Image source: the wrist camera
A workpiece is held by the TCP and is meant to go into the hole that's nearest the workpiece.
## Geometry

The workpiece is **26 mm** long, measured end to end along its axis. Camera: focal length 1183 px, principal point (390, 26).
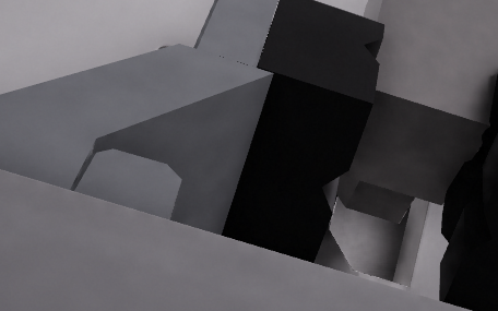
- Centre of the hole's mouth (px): (386, 193)
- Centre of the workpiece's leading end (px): (378, 147)
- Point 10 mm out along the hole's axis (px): (408, 164)
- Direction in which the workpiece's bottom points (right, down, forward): [-0.26, 0.56, 0.79]
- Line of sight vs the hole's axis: 22°
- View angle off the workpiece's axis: 32°
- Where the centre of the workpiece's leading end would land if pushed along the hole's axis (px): (370, 158)
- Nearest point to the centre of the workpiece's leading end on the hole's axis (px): (394, 182)

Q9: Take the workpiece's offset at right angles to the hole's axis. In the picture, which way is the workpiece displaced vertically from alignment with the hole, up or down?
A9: Up

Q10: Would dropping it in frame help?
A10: Yes

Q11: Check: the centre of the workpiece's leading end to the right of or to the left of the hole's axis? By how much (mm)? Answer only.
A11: 2 mm left

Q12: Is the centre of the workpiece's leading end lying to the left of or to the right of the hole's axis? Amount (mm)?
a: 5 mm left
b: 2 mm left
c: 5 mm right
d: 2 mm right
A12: b

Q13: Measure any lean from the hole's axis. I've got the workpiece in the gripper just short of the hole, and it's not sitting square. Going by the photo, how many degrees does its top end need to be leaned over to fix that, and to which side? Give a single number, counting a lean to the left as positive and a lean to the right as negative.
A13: 2°

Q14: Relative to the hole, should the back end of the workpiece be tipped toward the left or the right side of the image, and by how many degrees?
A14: Toward the left side, 2 degrees

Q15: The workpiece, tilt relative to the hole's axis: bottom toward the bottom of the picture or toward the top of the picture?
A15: Down
